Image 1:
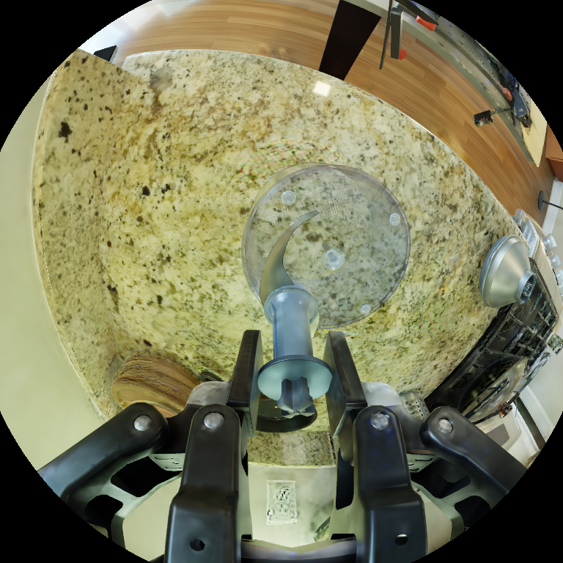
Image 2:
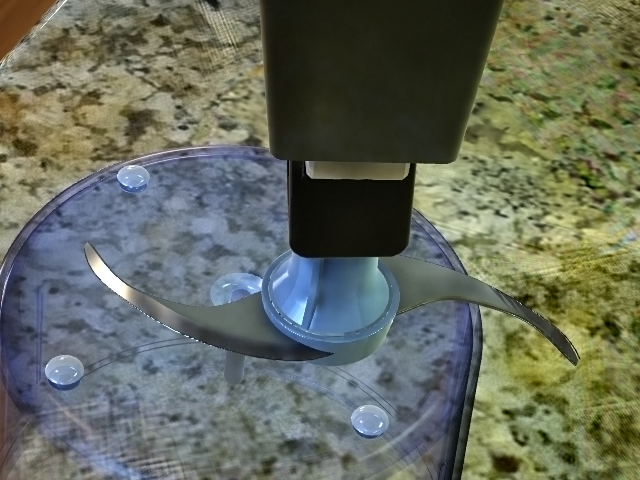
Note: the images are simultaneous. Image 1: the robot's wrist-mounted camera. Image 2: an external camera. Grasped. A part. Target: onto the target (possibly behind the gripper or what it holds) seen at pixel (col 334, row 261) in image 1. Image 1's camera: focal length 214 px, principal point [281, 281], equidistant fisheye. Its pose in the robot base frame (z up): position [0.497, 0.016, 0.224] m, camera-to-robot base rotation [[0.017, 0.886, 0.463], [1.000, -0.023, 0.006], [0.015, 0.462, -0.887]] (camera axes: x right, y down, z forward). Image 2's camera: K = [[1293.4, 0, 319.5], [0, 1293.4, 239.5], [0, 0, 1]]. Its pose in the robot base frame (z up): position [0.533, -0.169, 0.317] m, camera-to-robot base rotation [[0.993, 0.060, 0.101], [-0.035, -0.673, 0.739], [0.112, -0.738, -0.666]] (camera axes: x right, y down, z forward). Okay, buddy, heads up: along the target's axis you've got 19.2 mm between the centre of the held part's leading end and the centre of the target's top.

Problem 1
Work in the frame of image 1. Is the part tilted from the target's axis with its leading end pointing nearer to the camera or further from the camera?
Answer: further
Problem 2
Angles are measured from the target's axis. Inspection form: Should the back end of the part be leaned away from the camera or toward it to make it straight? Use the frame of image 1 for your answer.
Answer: The back end should be leaned 2° away from the camera.
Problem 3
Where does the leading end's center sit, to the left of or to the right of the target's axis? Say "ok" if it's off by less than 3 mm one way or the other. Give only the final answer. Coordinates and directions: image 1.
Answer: left
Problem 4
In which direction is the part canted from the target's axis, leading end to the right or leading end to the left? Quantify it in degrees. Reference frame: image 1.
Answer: 1° right
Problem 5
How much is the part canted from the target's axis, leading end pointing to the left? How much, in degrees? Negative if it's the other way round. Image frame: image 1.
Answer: -1
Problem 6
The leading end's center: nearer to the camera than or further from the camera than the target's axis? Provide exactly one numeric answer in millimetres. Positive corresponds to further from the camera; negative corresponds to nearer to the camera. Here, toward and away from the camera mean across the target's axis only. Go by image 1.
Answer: 6
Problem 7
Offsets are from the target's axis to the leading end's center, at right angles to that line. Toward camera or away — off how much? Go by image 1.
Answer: 6 mm away from the camera.
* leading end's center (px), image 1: [290, 301]
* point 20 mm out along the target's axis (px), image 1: [343, 275]
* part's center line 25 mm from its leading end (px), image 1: [292, 329]
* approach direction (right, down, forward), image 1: [-0.02, -0.46, 0.89]
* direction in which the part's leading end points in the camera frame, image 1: [0.01, -0.44, 0.90]
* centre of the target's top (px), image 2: [245, 287]
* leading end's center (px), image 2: [326, 321]
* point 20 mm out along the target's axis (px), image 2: [252, 224]
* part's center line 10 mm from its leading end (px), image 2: [331, 288]
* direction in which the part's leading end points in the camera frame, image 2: [-0.08, 0.72, 0.68]
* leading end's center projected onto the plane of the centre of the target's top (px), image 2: [316, 381]
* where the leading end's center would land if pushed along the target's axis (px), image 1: [288, 285]
